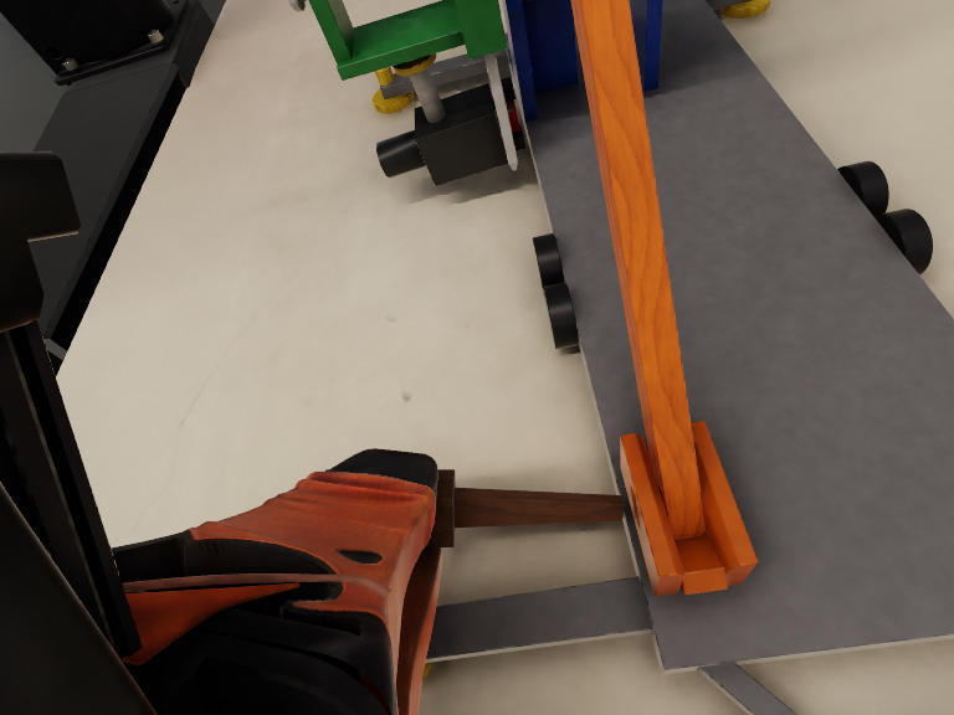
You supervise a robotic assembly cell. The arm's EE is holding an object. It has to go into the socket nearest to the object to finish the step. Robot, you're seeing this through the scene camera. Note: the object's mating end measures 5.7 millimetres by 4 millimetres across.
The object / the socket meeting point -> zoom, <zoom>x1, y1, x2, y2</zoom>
<zoom>470, 400, 680, 610</zoom>
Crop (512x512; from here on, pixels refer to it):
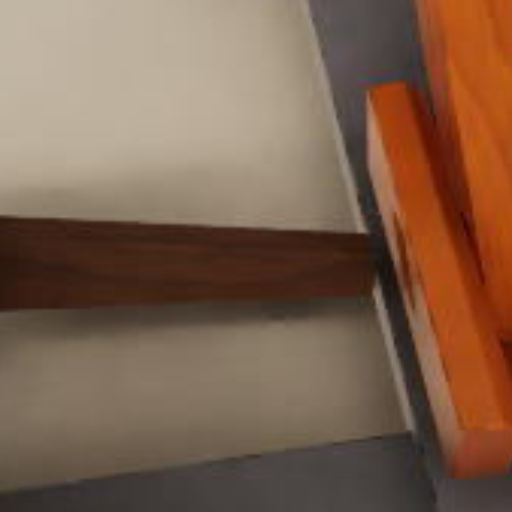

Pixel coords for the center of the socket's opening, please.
(405, 261)

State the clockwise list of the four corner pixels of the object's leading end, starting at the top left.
(368, 230), (378, 255), (373, 298), (364, 272)

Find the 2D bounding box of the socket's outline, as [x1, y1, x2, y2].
[392, 209, 418, 314]

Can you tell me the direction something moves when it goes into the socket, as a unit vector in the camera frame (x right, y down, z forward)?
[0.97, -0.22, -0.13]

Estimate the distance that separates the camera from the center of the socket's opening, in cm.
14.0 cm

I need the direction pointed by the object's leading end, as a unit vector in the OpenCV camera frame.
[1.00, 0.00, -0.02]

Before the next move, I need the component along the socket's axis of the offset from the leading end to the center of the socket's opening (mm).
3.3

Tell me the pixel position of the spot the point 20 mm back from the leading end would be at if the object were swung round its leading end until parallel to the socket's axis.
(170, 300)

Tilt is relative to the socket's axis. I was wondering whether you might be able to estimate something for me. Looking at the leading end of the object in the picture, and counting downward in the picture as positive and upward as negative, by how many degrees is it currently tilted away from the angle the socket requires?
+9.9°

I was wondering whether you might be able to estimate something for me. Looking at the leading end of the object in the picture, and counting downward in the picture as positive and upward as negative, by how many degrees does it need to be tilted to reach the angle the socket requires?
-9.9°

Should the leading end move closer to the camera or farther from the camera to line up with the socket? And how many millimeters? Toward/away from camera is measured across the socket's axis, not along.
Can't tell exactly from this view: probably between 12.0 mm closer and 3.0 mm farther. I'd look again from closer, or from another side.

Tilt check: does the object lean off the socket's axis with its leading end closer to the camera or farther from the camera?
farther

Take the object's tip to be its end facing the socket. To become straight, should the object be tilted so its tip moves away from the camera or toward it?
It should be tilted so its tip moves toward the camera.
